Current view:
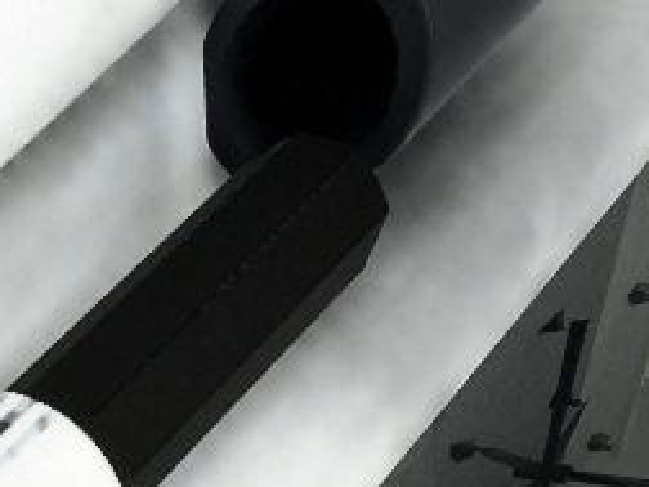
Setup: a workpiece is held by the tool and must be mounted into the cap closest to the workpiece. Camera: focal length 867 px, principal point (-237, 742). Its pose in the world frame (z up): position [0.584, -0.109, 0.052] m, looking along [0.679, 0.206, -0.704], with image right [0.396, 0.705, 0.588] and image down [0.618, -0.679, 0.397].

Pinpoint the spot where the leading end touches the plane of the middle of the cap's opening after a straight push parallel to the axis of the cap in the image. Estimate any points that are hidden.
(356, 165)
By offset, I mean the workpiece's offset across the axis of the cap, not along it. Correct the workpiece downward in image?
No
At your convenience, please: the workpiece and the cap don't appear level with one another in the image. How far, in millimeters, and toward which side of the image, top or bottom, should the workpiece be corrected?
Toward the top, 8.5 mm
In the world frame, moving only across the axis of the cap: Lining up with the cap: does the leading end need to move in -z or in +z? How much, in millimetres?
-z, 4.7 mm
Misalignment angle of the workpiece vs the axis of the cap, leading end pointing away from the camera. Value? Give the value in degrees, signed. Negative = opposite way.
1
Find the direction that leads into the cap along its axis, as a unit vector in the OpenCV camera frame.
[0.71, -0.68, 0.21]
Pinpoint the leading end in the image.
(301, 218)
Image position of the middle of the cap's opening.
(304, 81)
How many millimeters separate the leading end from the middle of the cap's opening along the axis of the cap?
8.4 mm
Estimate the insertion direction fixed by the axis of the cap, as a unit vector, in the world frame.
[0.00, 1.00, 0.00]
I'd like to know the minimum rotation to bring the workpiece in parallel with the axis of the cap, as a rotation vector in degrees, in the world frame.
[2, 0, 0]
